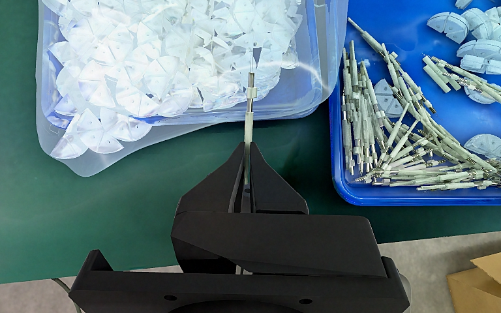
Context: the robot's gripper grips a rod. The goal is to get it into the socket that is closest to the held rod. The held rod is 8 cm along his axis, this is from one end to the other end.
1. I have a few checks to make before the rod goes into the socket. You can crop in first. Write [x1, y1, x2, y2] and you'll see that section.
[210, 130, 310, 230]
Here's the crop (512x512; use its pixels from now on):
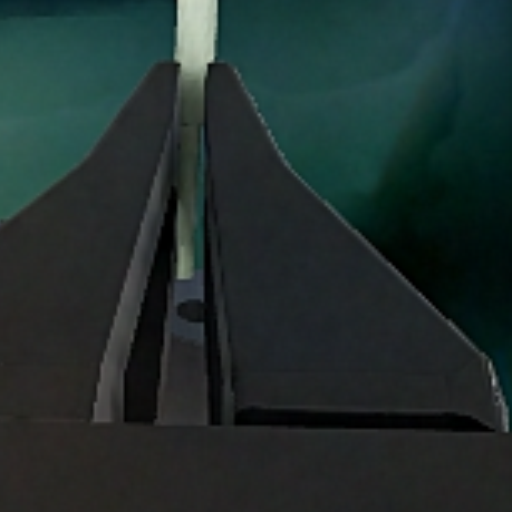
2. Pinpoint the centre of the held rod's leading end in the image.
(183, 276)
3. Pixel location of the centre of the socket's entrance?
(196, 311)
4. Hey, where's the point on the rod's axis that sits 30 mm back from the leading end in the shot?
(195, 52)
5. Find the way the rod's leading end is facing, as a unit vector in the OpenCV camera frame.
[-0.05, 0.94, 0.35]
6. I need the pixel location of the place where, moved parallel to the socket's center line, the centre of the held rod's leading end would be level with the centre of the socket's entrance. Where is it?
(178, 319)
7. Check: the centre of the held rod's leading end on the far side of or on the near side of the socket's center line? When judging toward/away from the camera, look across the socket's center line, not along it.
Near side
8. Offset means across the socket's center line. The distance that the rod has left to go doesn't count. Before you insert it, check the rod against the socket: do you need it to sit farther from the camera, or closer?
Farther
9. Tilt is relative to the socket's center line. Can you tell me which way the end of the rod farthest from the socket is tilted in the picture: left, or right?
Left
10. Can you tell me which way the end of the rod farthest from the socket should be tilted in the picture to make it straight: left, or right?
Right
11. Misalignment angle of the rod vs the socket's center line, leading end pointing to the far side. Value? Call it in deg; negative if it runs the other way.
-5.0
